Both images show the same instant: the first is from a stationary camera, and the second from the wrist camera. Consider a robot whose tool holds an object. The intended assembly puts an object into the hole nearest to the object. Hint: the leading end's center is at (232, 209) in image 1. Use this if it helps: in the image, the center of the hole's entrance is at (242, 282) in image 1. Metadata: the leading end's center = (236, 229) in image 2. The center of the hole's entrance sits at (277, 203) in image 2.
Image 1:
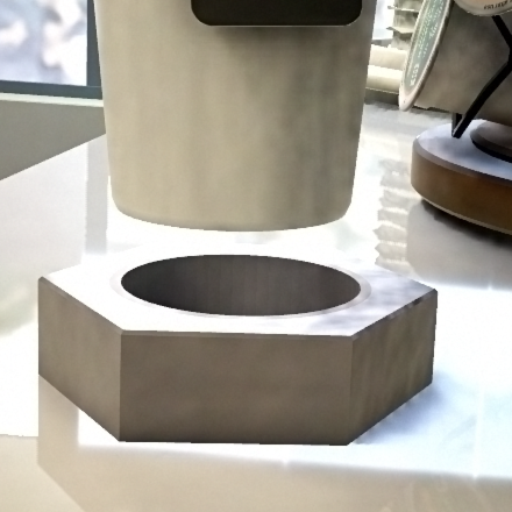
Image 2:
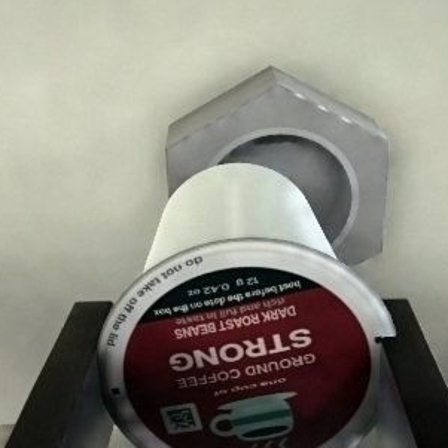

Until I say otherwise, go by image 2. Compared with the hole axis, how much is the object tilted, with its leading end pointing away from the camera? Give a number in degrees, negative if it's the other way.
1
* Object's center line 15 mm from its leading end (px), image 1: (234, 112)

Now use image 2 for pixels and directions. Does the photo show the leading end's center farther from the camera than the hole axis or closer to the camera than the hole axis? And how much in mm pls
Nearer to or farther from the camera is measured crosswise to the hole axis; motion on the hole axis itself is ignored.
3.2 mm closer

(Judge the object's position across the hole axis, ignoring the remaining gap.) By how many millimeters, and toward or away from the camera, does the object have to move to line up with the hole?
3.2 mm away from the camera.
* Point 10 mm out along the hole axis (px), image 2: (282, 223)
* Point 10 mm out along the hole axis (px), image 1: (244, 223)
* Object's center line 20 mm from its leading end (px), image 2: (240, 281)
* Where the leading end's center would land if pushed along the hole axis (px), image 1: (229, 300)
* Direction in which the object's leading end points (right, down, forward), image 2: [0.01, -0.31, 0.95]
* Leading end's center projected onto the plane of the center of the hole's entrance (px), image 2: (233, 198)

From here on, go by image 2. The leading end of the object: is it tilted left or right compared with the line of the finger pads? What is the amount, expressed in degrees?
3 deg left
